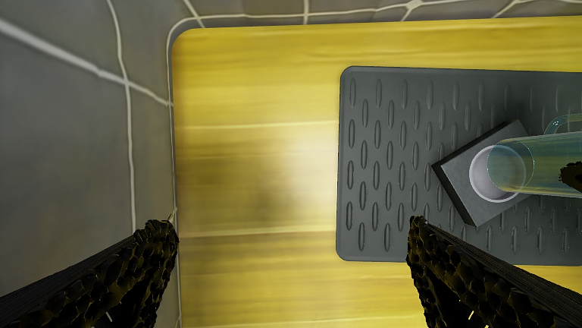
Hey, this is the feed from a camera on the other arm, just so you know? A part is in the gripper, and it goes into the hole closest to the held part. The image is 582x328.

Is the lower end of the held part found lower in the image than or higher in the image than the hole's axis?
higher

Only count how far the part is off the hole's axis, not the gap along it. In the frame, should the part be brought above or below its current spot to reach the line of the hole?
Below

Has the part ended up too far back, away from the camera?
Yes

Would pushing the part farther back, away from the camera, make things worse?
Yes

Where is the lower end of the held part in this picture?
(510, 165)

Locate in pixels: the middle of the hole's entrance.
(497, 173)

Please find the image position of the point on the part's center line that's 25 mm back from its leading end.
(528, 165)

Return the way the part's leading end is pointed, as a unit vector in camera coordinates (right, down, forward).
[-0.11, 0.01, 0.99]

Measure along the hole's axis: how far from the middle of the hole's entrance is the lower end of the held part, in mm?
7.4 mm

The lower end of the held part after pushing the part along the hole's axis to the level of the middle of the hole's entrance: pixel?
(506, 165)
